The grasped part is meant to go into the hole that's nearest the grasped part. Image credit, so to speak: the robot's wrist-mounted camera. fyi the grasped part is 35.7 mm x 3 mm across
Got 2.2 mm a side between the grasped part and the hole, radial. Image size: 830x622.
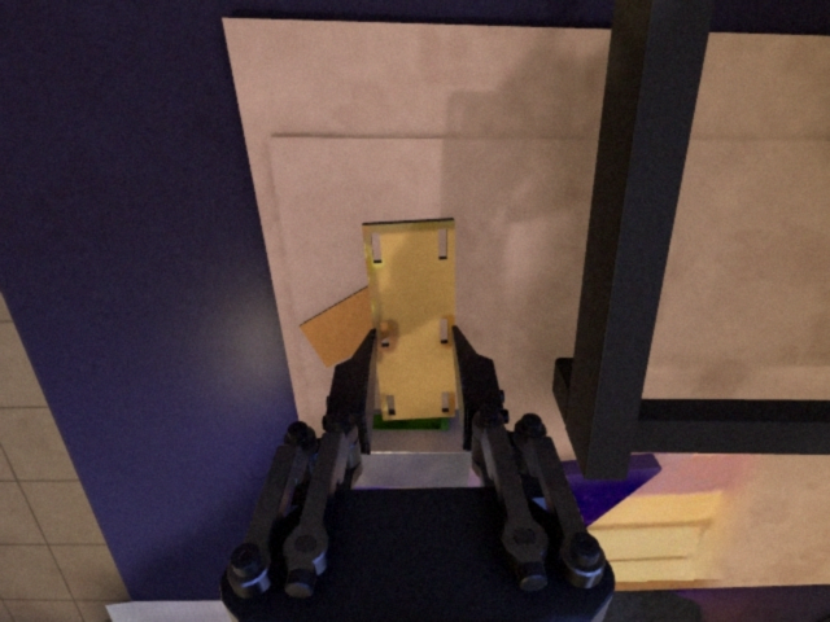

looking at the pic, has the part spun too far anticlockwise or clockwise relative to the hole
anticlockwise
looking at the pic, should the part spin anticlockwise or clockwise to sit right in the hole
clockwise
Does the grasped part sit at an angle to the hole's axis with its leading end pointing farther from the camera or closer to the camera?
closer
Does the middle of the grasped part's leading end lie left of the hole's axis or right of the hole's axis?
right
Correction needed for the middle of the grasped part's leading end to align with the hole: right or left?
left
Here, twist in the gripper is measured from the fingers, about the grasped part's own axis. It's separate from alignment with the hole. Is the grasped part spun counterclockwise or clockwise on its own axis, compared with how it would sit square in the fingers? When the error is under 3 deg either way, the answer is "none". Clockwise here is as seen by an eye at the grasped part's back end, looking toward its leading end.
none
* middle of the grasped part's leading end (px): (418, 416)
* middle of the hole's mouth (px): (400, 422)
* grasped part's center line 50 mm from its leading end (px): (414, 333)
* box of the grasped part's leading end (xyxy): [382, 412, 455, 420]
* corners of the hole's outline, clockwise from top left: (361, 415), (440, 415), (440, 429), (359, 428)
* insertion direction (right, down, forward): [0.03, 0.68, 0.73]
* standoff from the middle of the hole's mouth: 0.003 m
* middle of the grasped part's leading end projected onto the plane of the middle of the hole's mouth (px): (419, 419)
